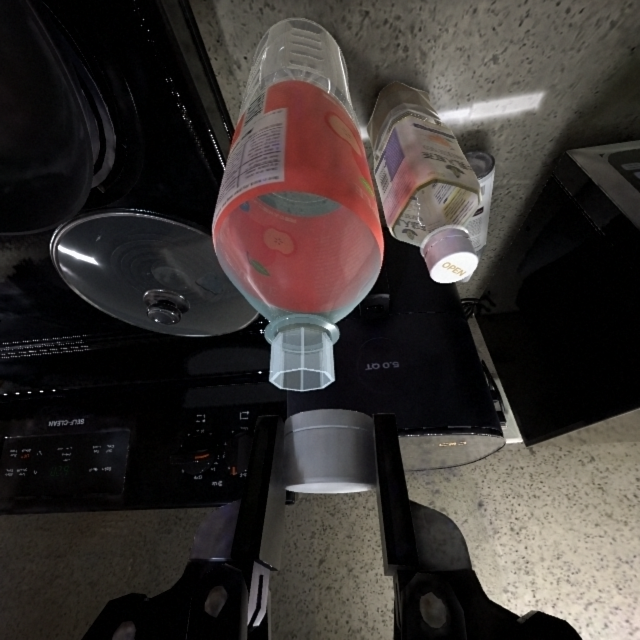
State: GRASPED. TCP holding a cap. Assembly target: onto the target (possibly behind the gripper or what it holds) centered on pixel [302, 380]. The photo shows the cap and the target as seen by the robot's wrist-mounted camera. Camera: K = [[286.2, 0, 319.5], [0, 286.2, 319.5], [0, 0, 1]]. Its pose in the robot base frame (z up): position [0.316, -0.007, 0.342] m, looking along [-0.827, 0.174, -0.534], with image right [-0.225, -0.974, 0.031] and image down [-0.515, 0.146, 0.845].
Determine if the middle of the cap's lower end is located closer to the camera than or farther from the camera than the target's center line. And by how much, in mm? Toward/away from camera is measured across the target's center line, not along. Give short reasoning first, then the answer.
Leading end at (329, 422), target at (302, 380)
Gap along the axis ≈ 17.3 mm
Pushed straight on, it lands at (326, 376)
Its miss has a component of 3.6 px closer to the camera
Scale that way ≈ 0.92 px/mm
Offset = 3.6 / 0.92 = 3.9 mm
So: closer, 3.9 mm
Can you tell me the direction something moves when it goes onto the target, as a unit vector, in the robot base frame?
[0.00, 0.00, -1.00]
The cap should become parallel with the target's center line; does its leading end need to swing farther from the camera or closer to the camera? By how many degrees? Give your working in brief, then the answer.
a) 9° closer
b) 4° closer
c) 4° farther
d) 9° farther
If it were straight, the cap would be seen about 78° from end-on
It's seen about 74° from end-on
Its tail end leans 78 - 74 = 4° closer to the camera, so its leading end points farther from the camera
So: b
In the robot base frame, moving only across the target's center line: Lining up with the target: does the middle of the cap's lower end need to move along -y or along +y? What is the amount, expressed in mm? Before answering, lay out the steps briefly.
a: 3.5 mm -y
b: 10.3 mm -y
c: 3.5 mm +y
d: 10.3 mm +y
Move right ≈ -9.7 mm, along [-0.23, -0.97, 0.00]
Move farther from the camera ≈ 3.9 mm, along [-0.97, 0.23, 0.00]
y: -9.7 × -0.97 + 3.9 × 0.23 = 10.3 mm
So: d
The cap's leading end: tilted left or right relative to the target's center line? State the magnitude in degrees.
right, 1°
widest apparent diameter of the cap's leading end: 89 px
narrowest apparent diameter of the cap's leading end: 26 px
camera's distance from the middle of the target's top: 11.6 cm
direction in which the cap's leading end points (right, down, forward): [-0.01, -0.81, 0.59]
